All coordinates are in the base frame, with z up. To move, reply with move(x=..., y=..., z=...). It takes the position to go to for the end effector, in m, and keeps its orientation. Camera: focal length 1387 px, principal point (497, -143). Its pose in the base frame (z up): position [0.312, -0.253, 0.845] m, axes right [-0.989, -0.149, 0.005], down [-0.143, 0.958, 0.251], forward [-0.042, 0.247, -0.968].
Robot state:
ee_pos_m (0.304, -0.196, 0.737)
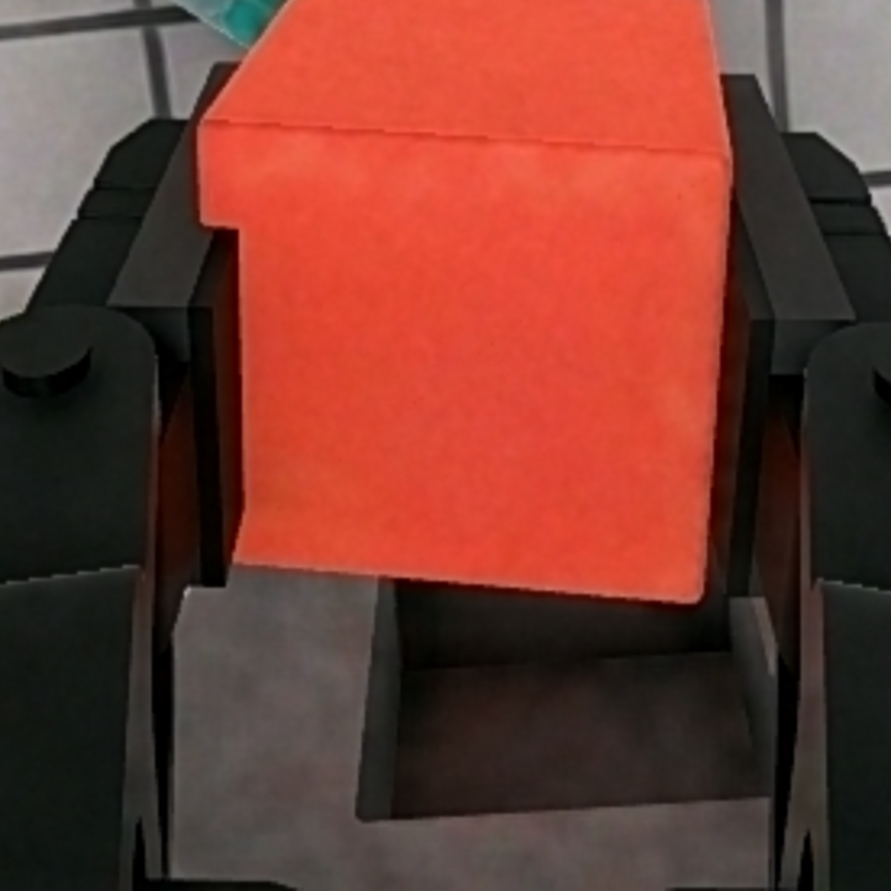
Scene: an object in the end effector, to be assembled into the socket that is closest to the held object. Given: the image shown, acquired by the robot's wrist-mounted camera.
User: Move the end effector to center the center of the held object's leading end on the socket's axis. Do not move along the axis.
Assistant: move(x=0.298, y=-0.197, z=0.726)
